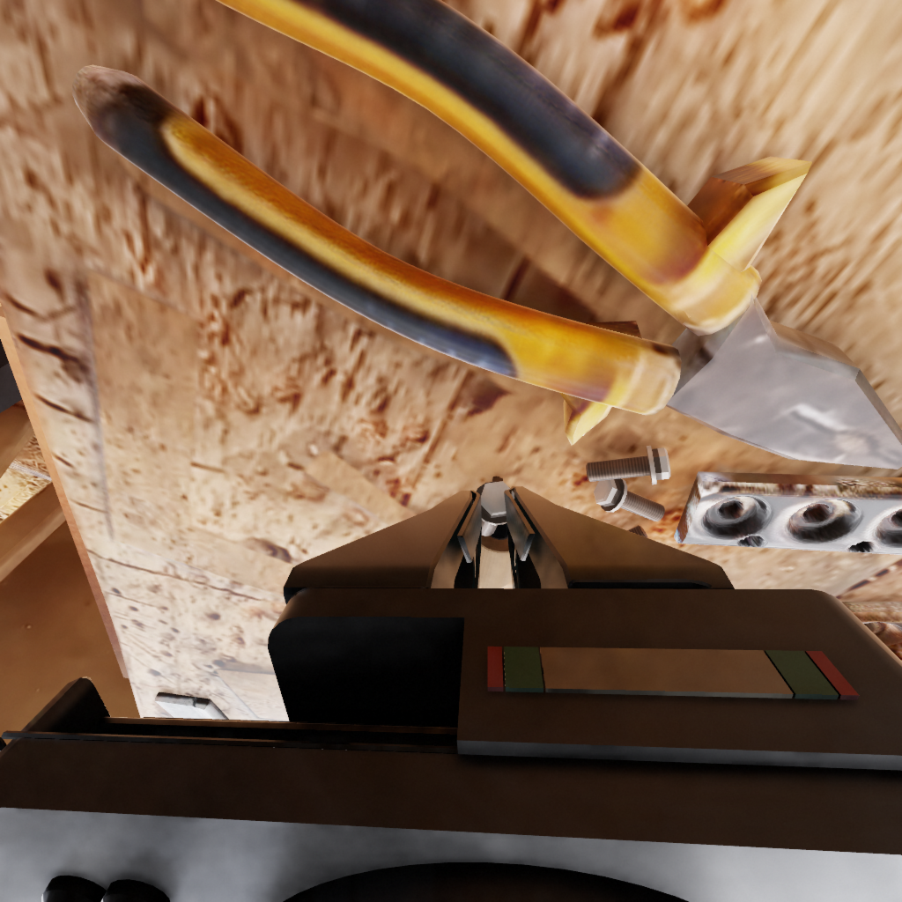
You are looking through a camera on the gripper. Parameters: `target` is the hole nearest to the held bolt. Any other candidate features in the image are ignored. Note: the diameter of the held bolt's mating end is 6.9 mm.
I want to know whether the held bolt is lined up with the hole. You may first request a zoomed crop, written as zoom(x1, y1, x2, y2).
zoom(430, 450, 550, 570)
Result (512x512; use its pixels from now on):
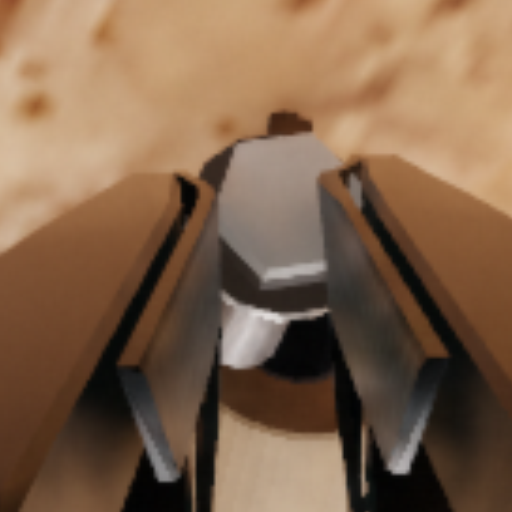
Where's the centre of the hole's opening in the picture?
(294, 337)
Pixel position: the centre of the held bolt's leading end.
(237, 328)
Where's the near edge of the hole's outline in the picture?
(284, 377)
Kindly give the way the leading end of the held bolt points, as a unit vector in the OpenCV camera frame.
[-0.07, 0.48, 0.88]
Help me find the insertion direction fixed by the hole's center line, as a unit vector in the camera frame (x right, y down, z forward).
[-0.10, 0.75, 0.65]
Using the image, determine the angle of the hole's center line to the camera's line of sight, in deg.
41 degrees
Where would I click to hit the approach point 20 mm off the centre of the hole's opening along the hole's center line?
(340, 161)
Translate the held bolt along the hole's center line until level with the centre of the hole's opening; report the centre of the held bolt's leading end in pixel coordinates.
(232, 351)
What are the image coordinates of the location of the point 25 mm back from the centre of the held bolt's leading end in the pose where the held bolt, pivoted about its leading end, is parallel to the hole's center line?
(291, 96)
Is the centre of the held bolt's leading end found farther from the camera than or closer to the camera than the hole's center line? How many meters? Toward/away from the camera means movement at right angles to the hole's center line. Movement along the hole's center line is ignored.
Closer, 0.003 m
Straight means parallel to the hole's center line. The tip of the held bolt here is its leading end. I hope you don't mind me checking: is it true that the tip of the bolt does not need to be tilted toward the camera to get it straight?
No
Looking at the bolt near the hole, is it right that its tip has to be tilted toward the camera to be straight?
Yes
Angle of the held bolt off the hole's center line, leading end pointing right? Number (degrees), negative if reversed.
-4
